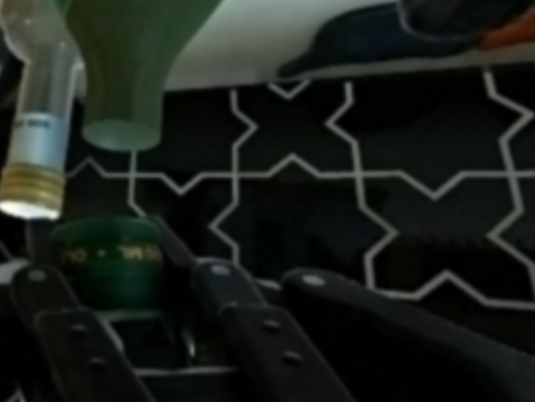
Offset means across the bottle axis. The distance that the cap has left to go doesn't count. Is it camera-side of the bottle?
Yes.

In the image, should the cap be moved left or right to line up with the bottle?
Right

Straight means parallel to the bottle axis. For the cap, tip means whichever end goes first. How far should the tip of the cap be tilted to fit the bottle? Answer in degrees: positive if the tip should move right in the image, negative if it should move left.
+11.3°
